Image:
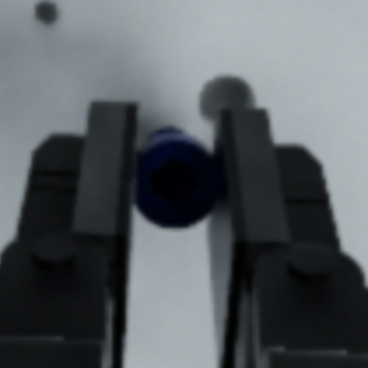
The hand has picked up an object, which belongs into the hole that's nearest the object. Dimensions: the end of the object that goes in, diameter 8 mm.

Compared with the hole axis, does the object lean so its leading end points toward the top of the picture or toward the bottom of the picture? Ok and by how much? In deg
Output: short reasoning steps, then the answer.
Leading end at [169, 152]
20 mm back along its center line: [173, 174]
If it were straight, that would be at [175, 177]
The difference has a component of 3.2 px toward the top of the picture
At about 6.86 px/mm, that's 3.2 / 6.86 = 0.5 mm
Its rear end leans asin(0.5 / 20) = 1° that way, so its leading end points toward the bottom of the picture
Answer: down, 1 degree
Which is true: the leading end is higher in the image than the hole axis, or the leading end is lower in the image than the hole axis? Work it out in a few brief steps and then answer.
Leading end at [169, 152], hole at [226, 103]
Gap along the axis ≈ 3.3 mm
Pushed straight in, it lands at [168, 148]
Its miss has a component of 44.7 px toward the bottom of the picture
Scale that way ≈ 6.21 px/mm
Offset = 44.7 / 6.21 = 7.2 mm
Answer: lower
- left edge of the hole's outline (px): [198, 103]
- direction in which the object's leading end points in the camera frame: [0.00, -0.22, 0.98]
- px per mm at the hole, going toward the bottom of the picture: 6.3
